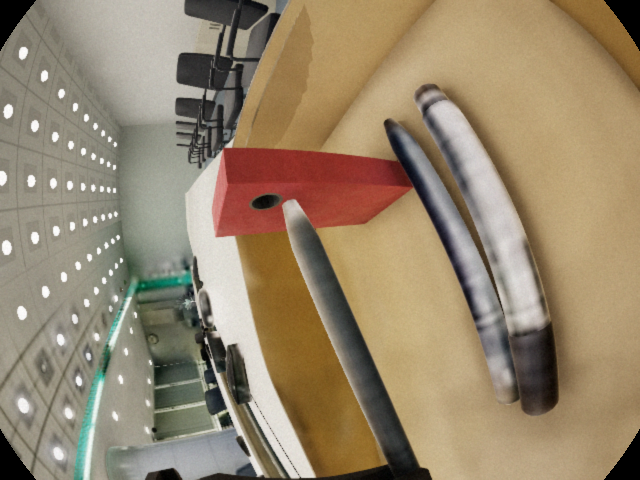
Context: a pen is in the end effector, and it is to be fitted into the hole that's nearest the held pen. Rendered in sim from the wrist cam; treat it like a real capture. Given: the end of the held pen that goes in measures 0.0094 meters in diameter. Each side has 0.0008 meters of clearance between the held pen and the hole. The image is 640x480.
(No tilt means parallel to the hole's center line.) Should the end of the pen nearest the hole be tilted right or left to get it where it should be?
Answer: right

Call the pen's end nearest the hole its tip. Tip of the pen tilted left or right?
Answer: Left

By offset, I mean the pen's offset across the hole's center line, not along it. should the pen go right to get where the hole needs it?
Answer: no

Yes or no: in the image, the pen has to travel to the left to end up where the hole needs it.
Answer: Yes
